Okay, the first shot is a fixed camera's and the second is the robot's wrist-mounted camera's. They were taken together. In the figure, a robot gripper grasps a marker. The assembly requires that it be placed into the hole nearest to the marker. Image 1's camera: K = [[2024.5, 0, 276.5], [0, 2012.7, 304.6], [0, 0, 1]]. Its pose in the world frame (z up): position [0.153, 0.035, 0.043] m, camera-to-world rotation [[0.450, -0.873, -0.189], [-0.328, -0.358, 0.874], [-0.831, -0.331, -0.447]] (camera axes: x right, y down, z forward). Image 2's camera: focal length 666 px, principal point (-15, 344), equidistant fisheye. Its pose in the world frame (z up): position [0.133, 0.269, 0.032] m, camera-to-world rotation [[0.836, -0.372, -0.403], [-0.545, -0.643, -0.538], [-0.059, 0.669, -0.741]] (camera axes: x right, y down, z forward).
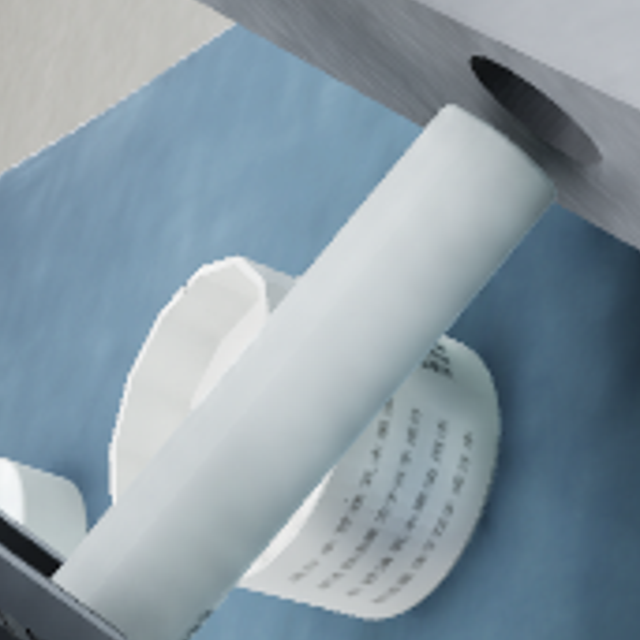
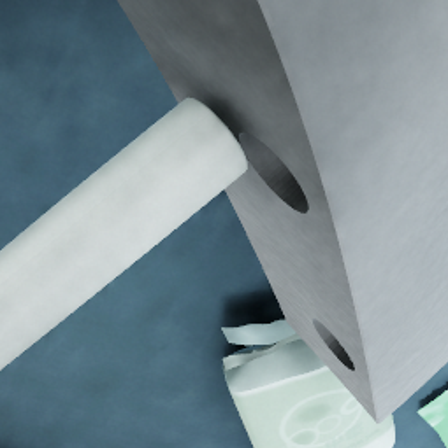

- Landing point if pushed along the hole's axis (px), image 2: (231, 122)
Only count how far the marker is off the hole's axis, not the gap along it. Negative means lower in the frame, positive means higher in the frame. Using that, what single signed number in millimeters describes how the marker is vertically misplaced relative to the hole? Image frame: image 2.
+11 mm
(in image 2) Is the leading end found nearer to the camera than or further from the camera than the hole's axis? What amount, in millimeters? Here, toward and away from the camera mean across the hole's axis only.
Nearer, 1 mm
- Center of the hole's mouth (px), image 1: (535, 111)
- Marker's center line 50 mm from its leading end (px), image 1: (196, 518)
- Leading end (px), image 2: (218, 132)
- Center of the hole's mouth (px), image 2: (273, 173)
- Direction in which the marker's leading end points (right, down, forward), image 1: [0.64, -0.77, 0.04]
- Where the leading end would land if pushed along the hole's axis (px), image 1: (520, 127)
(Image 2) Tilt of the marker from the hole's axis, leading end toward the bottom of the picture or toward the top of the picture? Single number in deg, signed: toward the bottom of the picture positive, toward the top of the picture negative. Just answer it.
1
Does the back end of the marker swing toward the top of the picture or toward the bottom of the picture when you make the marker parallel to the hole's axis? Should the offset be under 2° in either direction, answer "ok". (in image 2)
ok
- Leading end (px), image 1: (502, 149)
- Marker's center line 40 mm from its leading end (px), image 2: (29, 286)
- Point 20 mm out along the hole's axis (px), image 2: (183, 250)
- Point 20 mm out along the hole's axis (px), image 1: (407, 265)
